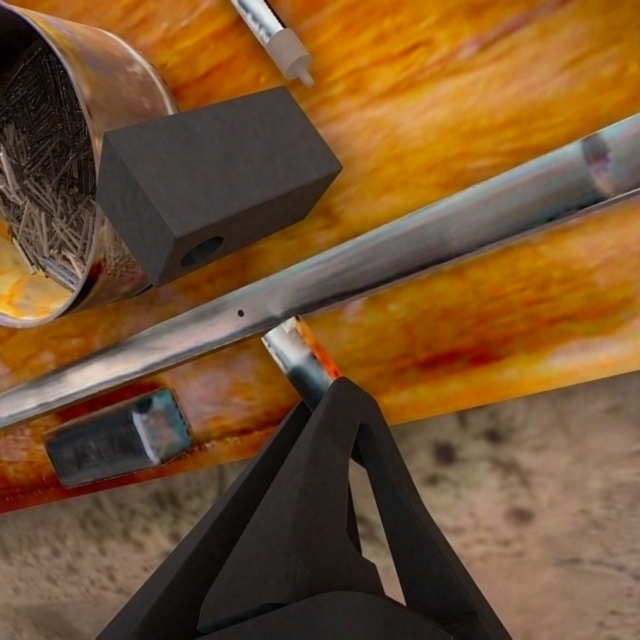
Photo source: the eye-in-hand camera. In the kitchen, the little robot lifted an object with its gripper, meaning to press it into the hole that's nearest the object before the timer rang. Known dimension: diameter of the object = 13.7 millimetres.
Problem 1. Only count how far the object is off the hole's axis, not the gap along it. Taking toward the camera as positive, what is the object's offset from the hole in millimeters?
-4.5 mm
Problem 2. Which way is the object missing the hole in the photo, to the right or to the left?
It's missing it to the right.
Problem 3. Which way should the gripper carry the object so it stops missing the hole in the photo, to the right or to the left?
It should carry it to the left.
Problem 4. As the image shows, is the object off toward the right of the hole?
Yes
